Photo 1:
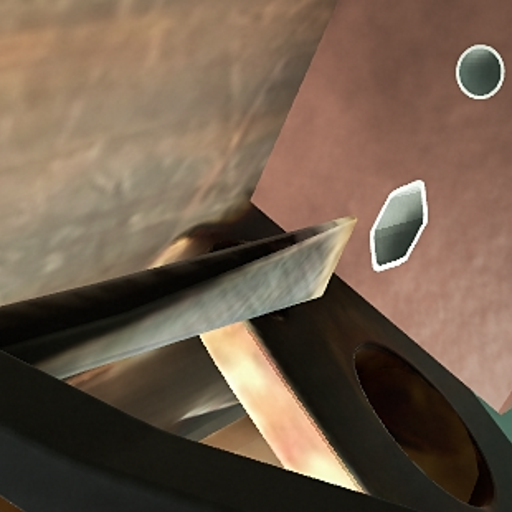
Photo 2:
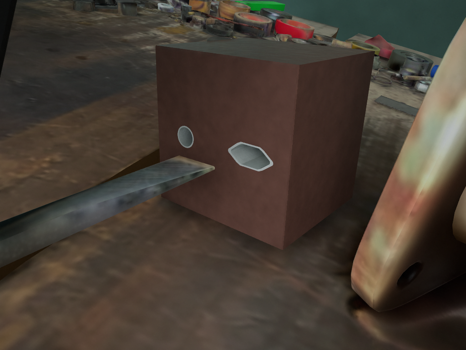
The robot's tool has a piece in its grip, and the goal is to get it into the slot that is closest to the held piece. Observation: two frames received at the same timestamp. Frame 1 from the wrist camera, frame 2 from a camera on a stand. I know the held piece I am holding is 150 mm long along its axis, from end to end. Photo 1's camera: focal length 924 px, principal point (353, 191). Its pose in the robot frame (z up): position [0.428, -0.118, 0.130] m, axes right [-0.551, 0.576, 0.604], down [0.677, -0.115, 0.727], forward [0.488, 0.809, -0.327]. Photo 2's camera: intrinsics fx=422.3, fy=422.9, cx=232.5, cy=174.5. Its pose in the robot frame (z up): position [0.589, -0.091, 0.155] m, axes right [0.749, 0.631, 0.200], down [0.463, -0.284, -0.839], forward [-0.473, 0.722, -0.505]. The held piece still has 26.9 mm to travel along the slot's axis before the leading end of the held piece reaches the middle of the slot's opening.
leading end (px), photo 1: (336, 256)
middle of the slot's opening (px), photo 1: (398, 226)
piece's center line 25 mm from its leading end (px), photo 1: (230, 286)
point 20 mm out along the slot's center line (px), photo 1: (336, 243)
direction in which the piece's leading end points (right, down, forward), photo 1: [0.60, -0.12, 0.79]
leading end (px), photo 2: (196, 162)
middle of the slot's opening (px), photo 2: (249, 156)
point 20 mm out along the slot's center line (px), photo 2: (214, 171)
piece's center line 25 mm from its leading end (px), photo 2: (136, 187)
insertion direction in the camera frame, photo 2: [0.63, -0.28, 0.72]
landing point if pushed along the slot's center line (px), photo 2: (245, 143)
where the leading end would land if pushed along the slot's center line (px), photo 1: (421, 232)
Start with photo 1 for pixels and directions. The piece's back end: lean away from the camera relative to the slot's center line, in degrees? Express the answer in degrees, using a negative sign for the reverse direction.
1
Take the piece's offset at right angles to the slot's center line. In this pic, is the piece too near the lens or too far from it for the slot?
Too near
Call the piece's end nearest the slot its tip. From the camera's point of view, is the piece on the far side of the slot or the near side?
The near side
